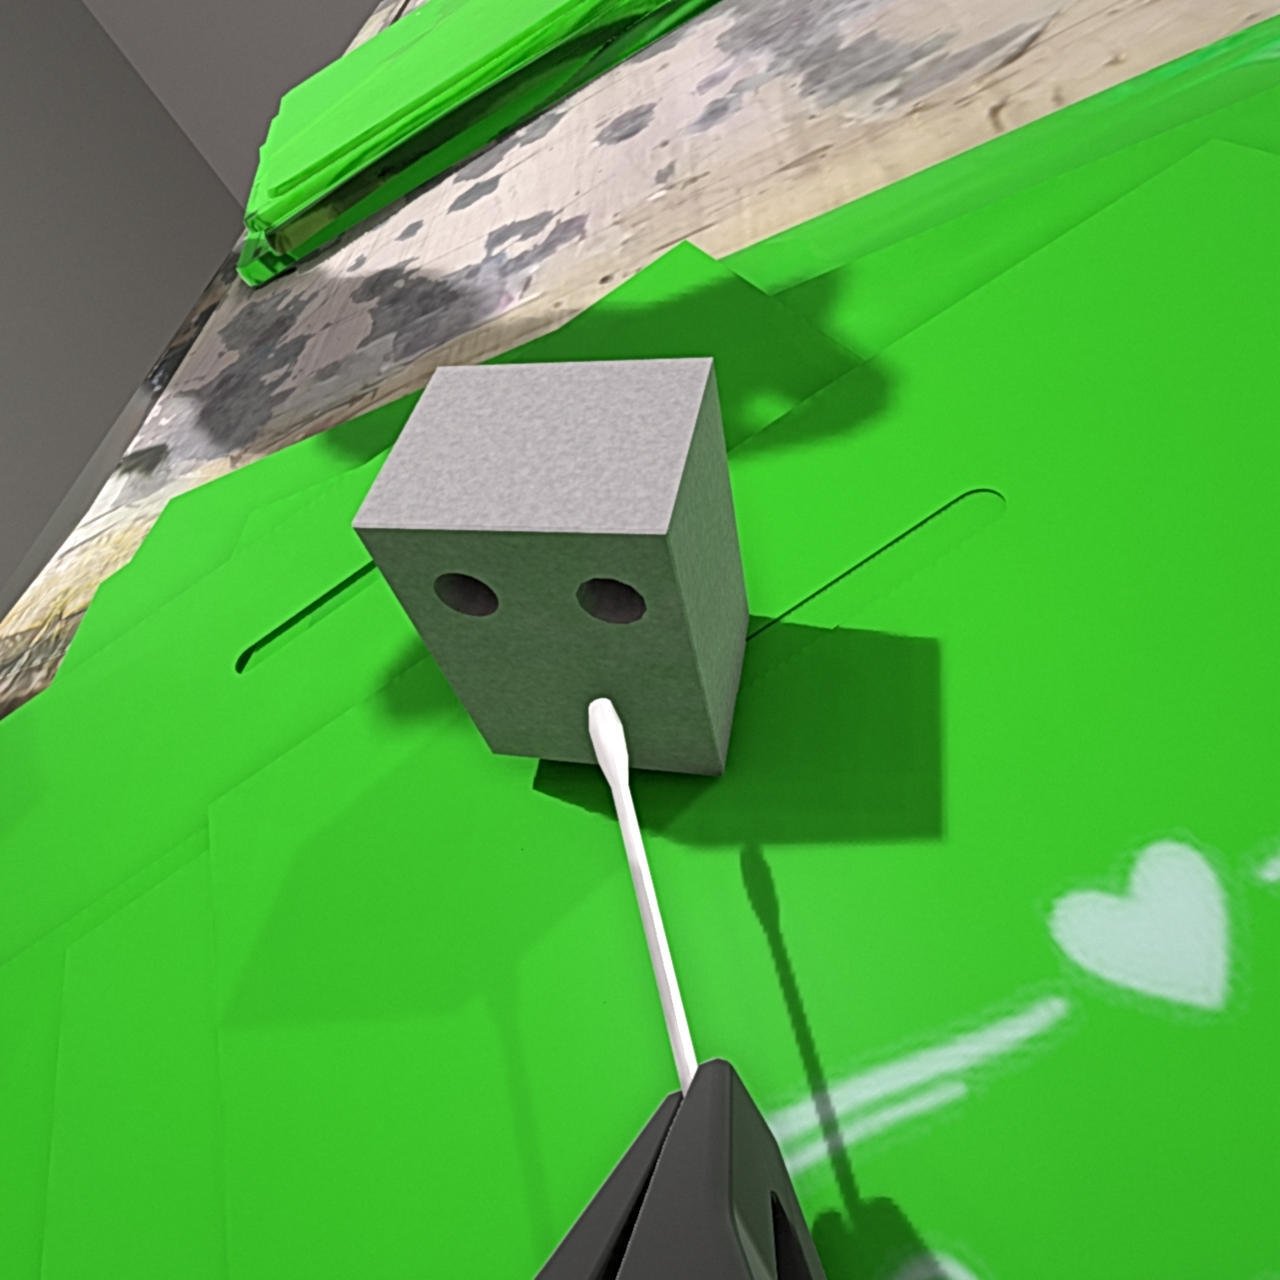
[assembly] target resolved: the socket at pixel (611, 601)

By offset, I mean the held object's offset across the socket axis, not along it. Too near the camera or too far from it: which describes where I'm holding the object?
Too far from it.
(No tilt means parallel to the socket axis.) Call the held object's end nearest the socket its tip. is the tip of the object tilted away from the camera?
yes
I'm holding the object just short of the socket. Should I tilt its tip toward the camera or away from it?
Toward the camera.
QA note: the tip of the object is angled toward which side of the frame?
Left
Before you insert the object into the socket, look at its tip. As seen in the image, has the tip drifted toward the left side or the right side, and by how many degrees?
The left side, 23 degrees
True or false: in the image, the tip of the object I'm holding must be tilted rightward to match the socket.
True
